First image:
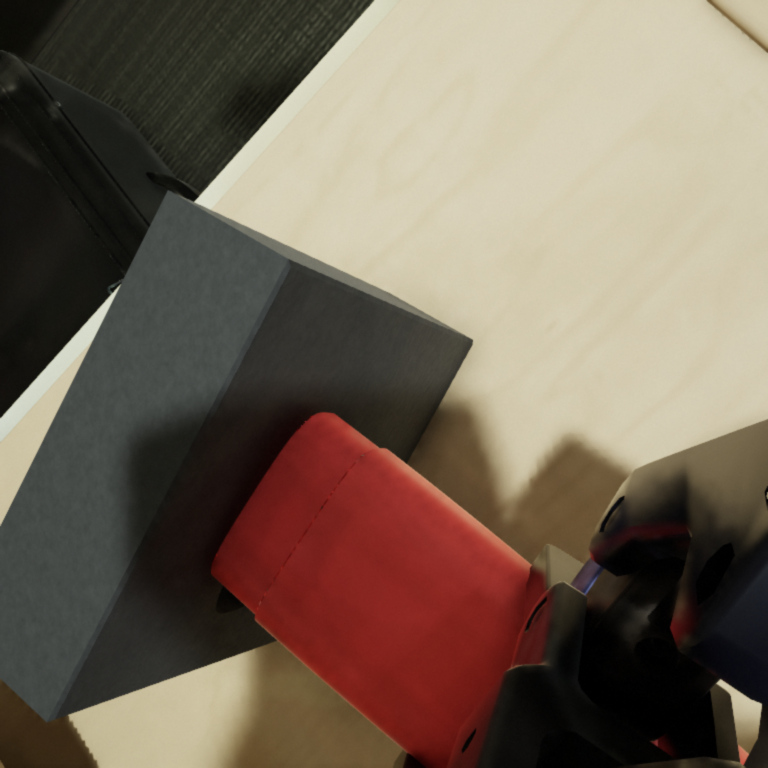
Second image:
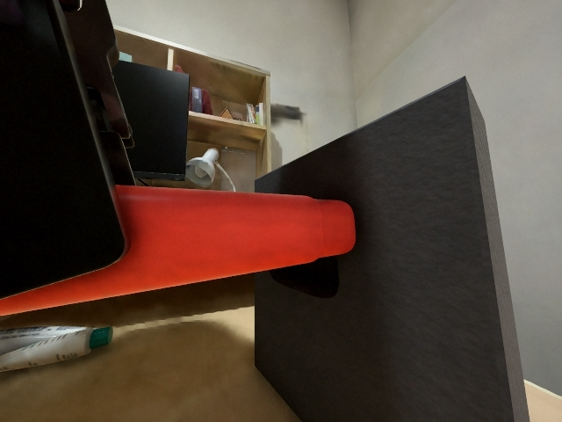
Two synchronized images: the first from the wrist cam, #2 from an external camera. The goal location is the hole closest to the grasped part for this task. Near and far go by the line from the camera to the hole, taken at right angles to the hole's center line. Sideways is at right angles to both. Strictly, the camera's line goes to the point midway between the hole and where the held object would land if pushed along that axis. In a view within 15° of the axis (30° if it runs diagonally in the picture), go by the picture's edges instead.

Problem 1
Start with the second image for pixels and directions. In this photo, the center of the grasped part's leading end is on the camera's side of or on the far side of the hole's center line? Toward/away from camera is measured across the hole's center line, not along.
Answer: camera's side
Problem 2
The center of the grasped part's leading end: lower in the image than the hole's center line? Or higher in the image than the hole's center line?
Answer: higher
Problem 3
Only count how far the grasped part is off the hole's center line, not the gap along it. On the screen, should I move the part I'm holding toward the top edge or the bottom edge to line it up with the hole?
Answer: bottom
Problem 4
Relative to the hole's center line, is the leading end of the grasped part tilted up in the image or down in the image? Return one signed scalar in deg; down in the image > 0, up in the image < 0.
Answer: -1
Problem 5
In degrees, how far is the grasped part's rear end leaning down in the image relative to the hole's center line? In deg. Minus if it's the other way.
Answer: 1
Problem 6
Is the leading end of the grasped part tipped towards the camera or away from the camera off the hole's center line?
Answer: towards
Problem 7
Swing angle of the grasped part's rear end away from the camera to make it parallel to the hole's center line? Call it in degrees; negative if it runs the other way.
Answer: -6
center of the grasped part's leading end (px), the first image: (272,492)
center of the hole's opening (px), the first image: (274,529)
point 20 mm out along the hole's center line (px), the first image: (344,580)
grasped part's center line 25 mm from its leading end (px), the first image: (365,570)
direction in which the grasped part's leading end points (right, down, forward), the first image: [-0.76, -0.57, 0.33]
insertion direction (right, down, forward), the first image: [-0.79, -0.48, 0.37]
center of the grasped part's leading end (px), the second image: (309,227)
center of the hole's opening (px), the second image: (295,265)
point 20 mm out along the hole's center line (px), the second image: (254,272)
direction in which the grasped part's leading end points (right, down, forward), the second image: [0.85, 0.01, 0.52]
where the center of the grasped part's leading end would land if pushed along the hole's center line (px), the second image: (314,227)
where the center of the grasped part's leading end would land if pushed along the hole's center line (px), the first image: (262,486)
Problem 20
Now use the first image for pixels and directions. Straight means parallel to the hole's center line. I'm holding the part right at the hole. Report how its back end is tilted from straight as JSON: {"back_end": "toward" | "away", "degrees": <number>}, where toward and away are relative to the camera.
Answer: {"back_end": "away", "degrees": 4}
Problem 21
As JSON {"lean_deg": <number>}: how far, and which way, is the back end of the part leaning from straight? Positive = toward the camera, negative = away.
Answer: {"lean_deg": -4}
